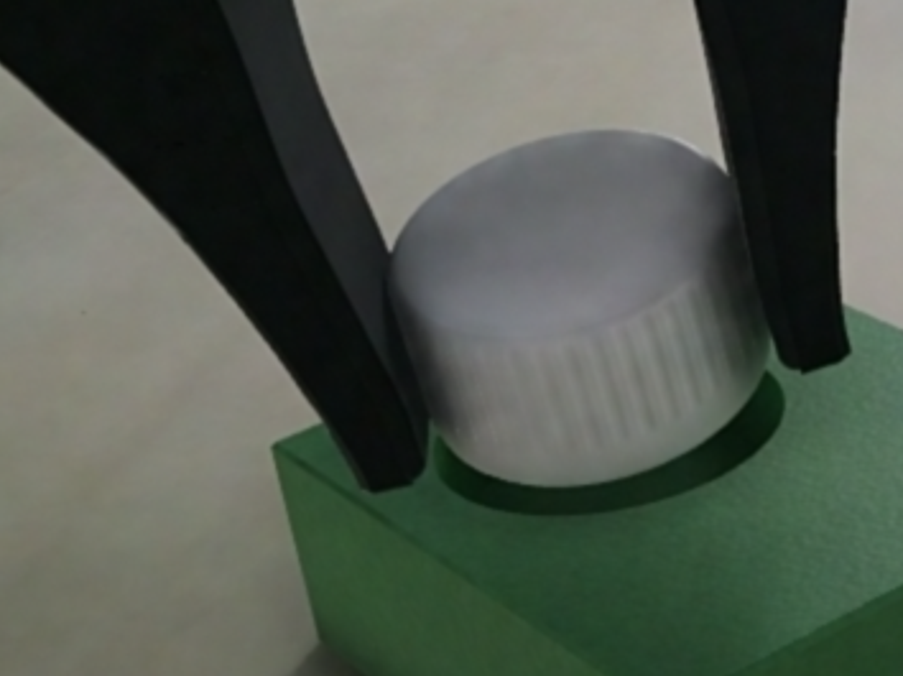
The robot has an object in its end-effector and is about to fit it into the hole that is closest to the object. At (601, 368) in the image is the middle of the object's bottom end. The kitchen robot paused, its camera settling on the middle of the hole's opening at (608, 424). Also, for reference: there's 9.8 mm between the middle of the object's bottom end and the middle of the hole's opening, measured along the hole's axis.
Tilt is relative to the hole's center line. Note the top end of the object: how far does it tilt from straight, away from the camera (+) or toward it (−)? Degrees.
-12.5°

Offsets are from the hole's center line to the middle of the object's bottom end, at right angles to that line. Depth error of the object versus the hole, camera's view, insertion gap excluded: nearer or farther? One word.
nearer

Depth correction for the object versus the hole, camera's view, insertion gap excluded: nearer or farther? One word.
farther

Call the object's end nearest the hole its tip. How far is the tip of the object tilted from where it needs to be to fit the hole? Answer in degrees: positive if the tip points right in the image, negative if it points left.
+5.1°

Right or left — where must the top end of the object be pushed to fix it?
It must be pushed to the right.

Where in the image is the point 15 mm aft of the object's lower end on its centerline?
(566, 253)

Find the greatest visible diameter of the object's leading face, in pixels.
351 px

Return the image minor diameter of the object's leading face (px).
216 px

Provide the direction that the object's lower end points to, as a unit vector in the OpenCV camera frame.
[0.19, 0.76, 0.62]

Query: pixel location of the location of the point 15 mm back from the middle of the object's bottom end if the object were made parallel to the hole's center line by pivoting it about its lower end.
(576, 235)

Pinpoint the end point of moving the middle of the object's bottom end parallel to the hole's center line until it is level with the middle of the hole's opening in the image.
(616, 452)
